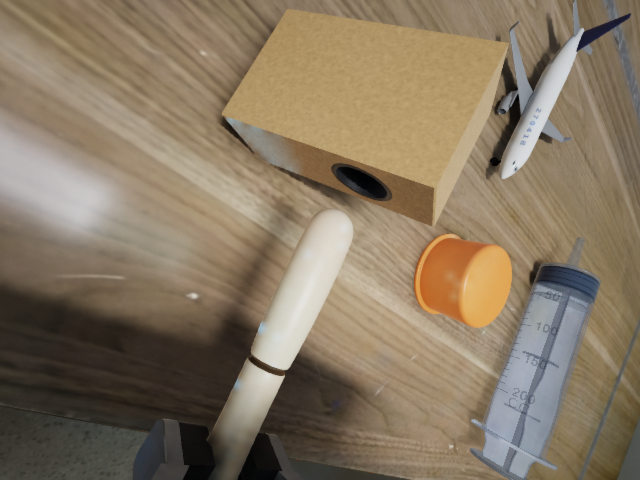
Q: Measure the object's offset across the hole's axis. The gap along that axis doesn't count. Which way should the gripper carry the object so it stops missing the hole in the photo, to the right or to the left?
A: It should carry it to the right.
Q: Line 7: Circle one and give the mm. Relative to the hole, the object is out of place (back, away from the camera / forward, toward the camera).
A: Forward, toward the camera, 5.5 mm
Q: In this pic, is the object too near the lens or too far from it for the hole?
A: Too near
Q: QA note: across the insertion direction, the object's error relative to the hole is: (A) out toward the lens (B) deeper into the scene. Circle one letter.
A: A
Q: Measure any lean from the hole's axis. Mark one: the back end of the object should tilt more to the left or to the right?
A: left
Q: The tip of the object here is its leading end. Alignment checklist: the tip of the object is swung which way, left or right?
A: left
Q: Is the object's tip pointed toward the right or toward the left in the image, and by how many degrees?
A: Toward the left, 3.1°
